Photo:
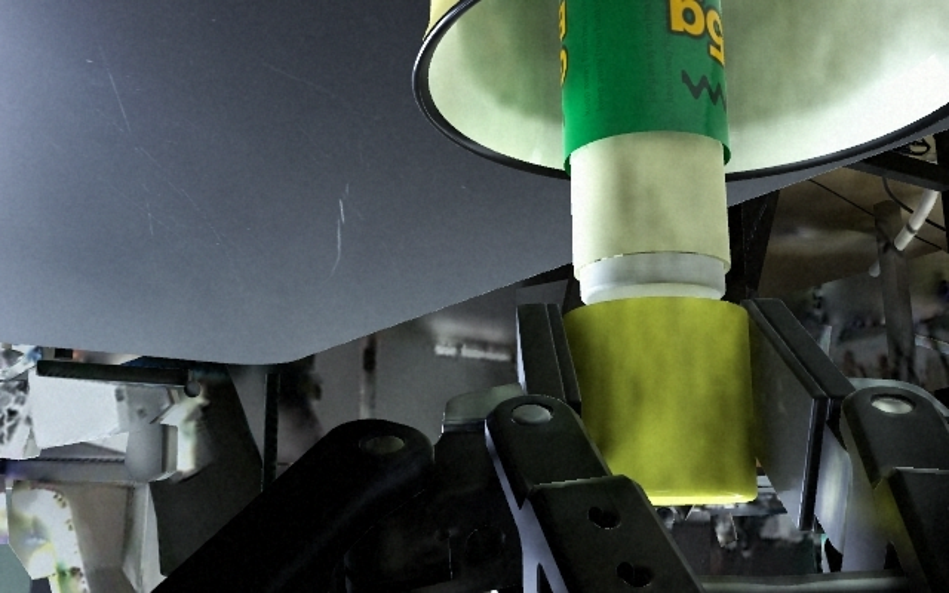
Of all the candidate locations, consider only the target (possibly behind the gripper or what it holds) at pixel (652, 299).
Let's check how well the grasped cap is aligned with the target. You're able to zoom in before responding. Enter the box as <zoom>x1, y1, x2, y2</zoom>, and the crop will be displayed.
<zoom>500, 163, 930, 593</zoom>
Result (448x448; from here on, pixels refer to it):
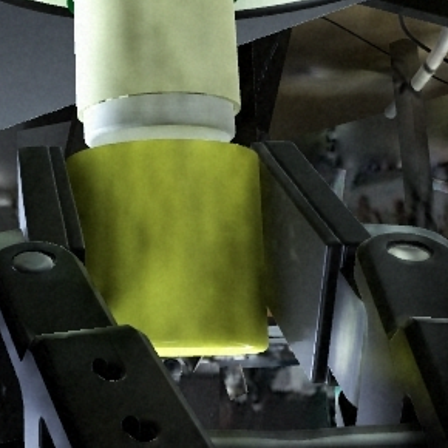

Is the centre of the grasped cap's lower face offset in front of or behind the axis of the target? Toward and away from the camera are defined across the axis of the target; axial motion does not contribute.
in front

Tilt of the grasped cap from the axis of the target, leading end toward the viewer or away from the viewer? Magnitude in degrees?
away, 1°

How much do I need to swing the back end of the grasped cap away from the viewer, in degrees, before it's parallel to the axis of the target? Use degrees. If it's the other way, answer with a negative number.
1

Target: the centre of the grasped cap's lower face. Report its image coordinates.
[159, 161]

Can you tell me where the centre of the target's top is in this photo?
[159, 142]

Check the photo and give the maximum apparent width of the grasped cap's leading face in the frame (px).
193 px

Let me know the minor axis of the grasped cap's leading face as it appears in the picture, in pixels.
42 px

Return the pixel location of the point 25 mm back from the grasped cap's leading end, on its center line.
[166, 320]

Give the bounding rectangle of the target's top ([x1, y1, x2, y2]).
[85, 124, 236, 158]

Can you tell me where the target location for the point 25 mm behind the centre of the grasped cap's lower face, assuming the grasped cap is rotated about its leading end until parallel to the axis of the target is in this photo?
[166, 320]

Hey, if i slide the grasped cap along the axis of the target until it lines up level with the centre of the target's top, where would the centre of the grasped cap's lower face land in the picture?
[158, 131]

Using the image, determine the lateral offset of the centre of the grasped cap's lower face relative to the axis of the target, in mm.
7.9 mm
